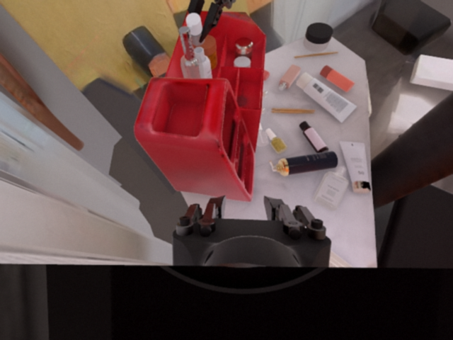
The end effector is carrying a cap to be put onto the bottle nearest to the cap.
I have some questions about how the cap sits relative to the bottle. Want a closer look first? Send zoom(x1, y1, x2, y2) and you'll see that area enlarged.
zoom(160, 0, 260, 100)
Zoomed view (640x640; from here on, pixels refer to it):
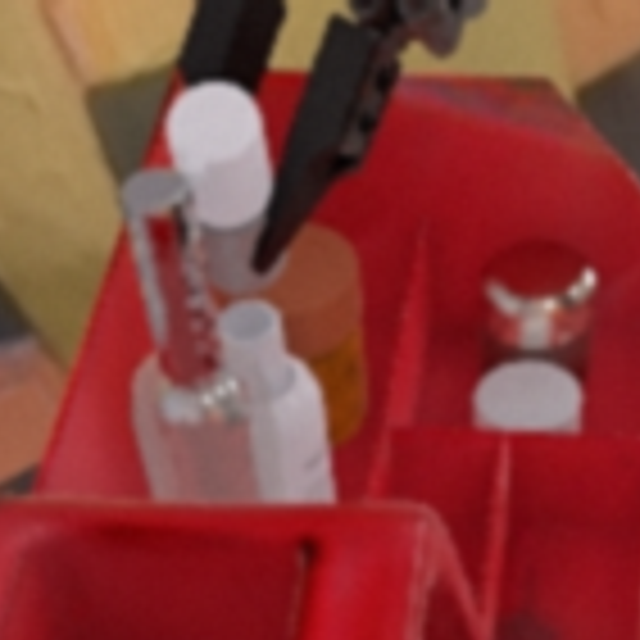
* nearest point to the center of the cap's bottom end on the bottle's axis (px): [234, 251]

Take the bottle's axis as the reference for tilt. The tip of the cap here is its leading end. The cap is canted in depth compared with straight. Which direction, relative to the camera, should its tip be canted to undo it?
Toward the camera

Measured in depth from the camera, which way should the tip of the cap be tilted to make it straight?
Toward the camera
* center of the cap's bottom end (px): [243, 257]
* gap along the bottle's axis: 21 mm
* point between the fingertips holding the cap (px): [219, 254]
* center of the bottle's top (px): [246, 322]
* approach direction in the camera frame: [0.05, 0.44, 0.90]
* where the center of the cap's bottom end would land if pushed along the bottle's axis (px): [255, 328]
